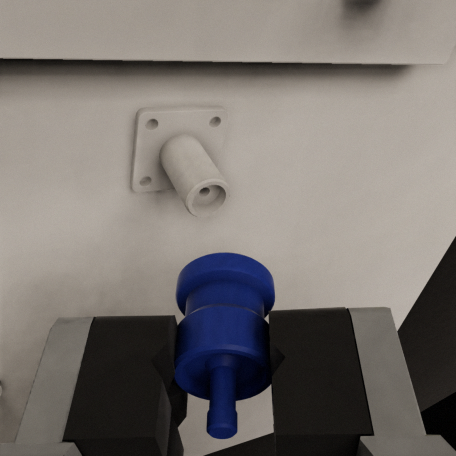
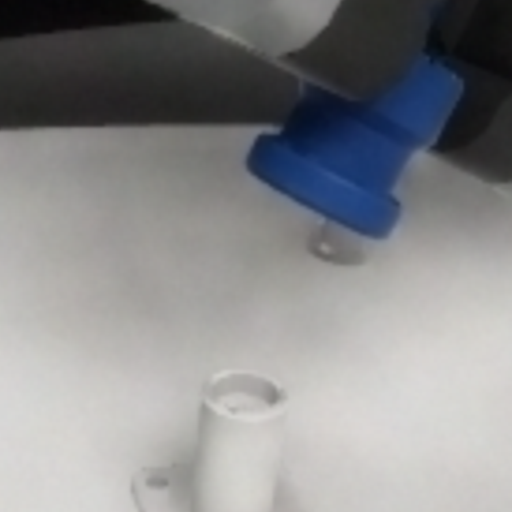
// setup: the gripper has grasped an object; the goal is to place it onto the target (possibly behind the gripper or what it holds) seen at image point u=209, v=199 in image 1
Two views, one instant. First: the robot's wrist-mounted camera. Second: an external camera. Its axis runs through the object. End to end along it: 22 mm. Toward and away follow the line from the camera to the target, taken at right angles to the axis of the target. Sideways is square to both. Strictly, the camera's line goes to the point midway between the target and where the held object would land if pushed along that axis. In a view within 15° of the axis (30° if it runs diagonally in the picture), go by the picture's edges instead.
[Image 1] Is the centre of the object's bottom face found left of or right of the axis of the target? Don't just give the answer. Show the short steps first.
Leading end at (225, 284), target at (209, 199)
Gap along the axis ≈ 18.3 mm
Pushed straight on, it lands at (183, 207)
Its miss has a component of 26.4 px left
Scale that way ≈ 5.87 px/mm
Offset = 26.4 / 5.87 = 4.5 mm
Answer: left
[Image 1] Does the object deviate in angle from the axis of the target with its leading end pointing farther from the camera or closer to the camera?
farther
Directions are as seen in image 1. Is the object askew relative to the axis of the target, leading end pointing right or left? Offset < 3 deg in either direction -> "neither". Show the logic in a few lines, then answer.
Leading end at (225, 284)
20 mm back along its center line: (222, 412)
If it were straight, that would be at (290, 401)
The difference has a component of 63.6 px left
At about 8.4 px/mm, that's 63.6 / 8.4 = 7.6 mm
Its rear end leans asin(7.6 / 20) = 22° that way, so its leading end points right
Answer: right
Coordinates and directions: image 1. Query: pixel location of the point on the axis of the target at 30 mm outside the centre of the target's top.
(292, 334)
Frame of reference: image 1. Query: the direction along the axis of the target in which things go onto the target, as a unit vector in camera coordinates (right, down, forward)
[-0.40, -0.64, 0.66]
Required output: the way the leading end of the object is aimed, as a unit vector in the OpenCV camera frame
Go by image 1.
[0.02, -0.68, 0.73]
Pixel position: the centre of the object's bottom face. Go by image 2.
(314, 203)
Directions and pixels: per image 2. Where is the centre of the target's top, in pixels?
(245, 391)
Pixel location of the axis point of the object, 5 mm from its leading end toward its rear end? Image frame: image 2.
(342, 152)
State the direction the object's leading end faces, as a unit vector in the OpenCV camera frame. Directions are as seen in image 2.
[-0.45, 0.84, 0.32]
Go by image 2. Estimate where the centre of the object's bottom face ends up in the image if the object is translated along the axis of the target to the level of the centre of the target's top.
(287, 380)
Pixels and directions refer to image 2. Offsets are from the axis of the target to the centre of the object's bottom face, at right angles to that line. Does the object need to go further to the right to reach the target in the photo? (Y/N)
N
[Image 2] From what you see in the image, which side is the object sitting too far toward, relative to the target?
The right
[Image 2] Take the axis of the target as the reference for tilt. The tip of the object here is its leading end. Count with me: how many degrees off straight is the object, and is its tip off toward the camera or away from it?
14 degrees, toward the camera.
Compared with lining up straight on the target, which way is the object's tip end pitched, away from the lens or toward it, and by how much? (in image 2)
Toward the lens, 14°
